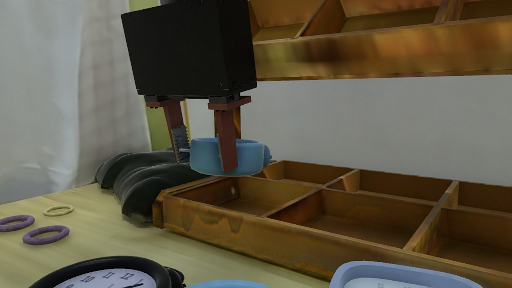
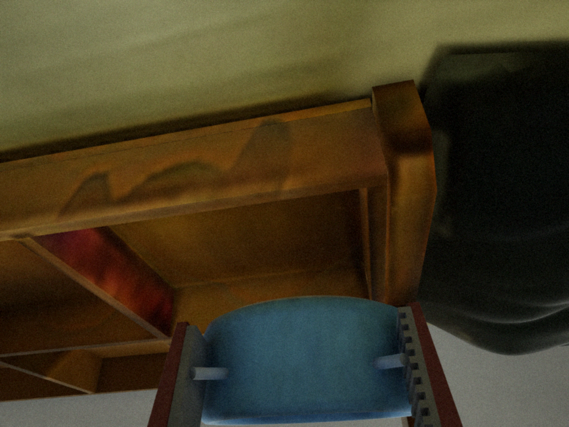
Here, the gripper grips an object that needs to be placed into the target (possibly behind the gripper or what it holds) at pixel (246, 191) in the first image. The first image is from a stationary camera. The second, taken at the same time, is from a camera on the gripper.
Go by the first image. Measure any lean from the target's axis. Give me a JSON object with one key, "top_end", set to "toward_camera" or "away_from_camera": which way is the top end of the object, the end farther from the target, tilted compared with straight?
{"top_end": "away_from_camera"}
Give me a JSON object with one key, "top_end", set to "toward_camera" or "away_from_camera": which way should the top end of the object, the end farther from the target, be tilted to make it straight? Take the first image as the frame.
{"top_end": "toward_camera"}
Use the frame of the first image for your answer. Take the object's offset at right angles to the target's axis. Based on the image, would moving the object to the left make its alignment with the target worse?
Yes
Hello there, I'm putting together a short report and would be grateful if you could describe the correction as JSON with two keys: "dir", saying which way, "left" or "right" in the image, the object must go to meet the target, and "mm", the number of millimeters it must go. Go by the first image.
{"dir": "right", "mm": 22.9}
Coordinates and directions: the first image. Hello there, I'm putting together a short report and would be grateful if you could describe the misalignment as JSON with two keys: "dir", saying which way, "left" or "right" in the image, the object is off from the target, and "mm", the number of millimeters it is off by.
{"dir": "left", "mm": 22.9}
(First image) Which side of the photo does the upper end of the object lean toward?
The right.
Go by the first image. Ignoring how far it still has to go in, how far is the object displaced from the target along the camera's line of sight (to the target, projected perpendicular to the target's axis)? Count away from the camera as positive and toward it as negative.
+20.9 mm
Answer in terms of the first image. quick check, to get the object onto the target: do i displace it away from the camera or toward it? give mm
toward the camera, 20.9 mm
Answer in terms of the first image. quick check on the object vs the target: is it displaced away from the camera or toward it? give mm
away from the camera, 20.9 mm
